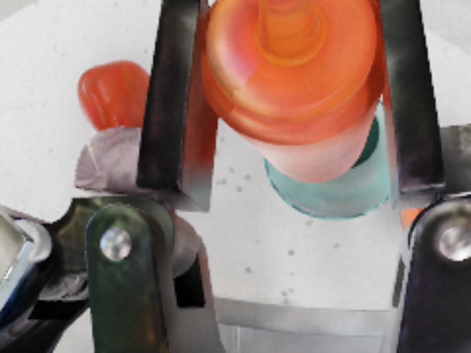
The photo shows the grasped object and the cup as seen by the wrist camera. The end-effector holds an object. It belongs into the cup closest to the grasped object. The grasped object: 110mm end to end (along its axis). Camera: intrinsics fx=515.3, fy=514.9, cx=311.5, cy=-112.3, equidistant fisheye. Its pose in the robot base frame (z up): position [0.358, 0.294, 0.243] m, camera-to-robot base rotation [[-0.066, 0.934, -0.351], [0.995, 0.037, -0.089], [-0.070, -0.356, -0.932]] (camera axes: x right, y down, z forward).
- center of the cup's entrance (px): (336, 155)
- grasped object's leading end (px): (313, 131)
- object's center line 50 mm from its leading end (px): (309, 109)
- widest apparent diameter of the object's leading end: 105 px
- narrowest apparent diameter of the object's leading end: 100 px
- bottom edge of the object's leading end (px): (313, 182)
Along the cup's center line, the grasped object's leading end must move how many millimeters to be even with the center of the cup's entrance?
Hard to tell when looking along the axis: roughly 0 to 13 mm. A look from the side would help.
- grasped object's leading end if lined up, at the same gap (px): (335, 157)
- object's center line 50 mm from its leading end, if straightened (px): (298, 154)
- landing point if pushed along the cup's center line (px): (314, 130)
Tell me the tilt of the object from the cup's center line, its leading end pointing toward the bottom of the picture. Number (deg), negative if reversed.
12
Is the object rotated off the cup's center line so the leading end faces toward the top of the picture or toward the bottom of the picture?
down
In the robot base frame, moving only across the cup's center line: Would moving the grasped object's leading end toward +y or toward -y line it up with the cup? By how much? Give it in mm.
+y, 7.8 mm
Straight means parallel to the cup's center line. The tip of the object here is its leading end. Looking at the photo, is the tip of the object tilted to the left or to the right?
To the left.
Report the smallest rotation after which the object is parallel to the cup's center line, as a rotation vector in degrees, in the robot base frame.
[2, 12, 0]
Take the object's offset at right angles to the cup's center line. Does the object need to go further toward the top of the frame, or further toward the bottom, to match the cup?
Further toward the bottom
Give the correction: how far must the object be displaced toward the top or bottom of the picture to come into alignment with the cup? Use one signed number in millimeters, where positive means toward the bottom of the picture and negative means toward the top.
+8.8 mm
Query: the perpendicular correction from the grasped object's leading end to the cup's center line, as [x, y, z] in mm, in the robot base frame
[8.3, 7.8, 0.0]
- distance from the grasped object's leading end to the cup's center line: 11.4 mm
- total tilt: 13°
